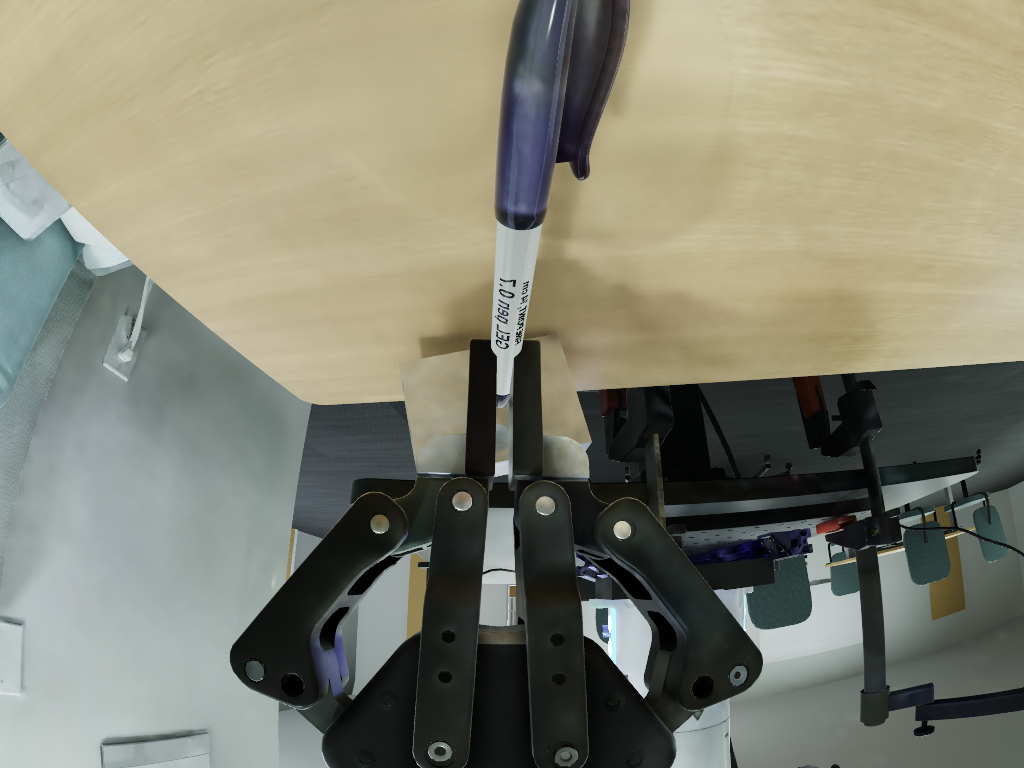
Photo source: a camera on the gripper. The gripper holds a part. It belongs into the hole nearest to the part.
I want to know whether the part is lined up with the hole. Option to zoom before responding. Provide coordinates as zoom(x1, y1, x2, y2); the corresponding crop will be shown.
zoom(460, 360, 580, 480)
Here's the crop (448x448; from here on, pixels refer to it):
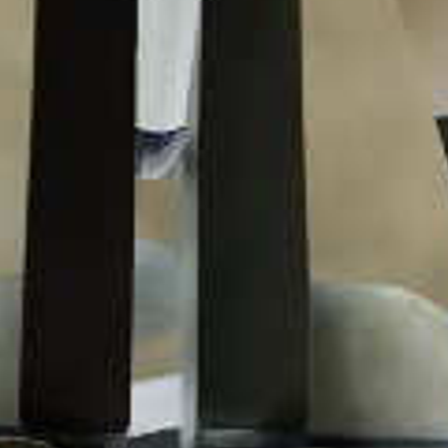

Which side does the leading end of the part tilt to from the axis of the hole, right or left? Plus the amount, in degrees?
left, 1 degree

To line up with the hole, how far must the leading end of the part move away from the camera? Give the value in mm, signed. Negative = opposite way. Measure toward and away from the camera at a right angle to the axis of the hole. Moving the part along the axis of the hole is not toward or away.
-4.9

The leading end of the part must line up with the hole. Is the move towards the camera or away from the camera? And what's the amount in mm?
towards, 4.9 mm

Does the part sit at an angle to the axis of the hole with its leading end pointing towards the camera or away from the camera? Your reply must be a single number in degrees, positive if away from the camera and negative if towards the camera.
0
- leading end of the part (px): (150, 155)
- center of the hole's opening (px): (138, 289)
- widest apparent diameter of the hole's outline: 105 px
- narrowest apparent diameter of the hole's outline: 99 px
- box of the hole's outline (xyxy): [86, 240, 190, 338]
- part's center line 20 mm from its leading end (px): (162, 59)
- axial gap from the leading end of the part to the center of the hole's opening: 23.6 mm
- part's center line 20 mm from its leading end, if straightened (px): (159, 60)
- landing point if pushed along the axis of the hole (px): (143, 243)
